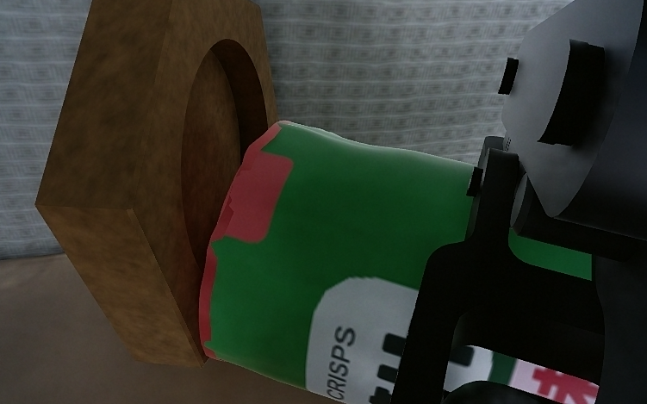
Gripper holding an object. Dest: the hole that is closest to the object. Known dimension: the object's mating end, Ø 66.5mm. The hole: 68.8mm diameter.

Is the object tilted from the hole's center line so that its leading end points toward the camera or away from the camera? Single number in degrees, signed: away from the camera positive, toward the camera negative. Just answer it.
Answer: +3

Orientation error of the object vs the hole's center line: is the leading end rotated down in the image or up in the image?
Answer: up

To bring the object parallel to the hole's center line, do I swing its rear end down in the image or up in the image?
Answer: up

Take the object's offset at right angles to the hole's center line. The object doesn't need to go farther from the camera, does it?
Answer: Yes, it does.

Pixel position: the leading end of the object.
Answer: (256, 237)

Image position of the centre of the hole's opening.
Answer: (235, 165)

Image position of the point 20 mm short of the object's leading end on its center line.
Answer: (324, 257)

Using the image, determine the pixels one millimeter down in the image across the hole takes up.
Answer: 3.5

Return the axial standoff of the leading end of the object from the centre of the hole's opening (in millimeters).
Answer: 7.9

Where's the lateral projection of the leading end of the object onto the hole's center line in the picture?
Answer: (262, 166)

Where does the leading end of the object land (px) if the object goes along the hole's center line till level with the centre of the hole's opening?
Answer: (229, 236)
